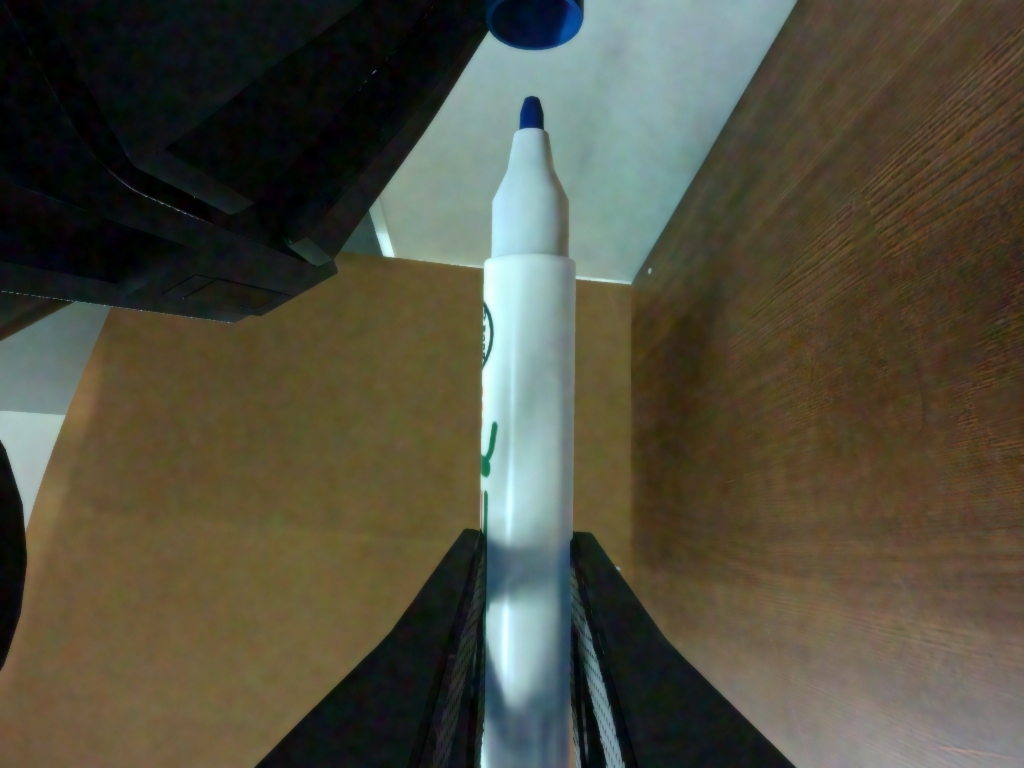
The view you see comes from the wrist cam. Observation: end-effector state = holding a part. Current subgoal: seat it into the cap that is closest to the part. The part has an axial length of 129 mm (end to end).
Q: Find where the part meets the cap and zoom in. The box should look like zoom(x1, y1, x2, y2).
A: zoom(380, 0, 680, 300)
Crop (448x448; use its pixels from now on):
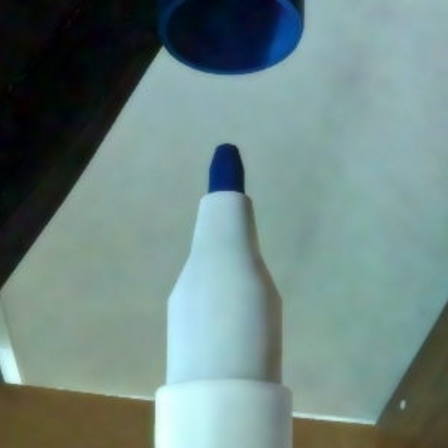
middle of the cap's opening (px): (230, 32)
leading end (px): (226, 143)
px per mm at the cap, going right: 9.5
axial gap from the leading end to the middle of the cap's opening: 9 mm
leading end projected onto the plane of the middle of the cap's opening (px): (228, 59)
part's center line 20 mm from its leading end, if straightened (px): (223, 324)
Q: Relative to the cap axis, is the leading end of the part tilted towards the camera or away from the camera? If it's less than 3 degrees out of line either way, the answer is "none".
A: none
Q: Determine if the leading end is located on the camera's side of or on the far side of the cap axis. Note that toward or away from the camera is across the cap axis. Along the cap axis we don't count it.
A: far side
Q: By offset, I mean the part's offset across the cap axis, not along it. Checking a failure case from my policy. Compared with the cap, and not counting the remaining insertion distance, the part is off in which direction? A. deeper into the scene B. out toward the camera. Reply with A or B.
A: A
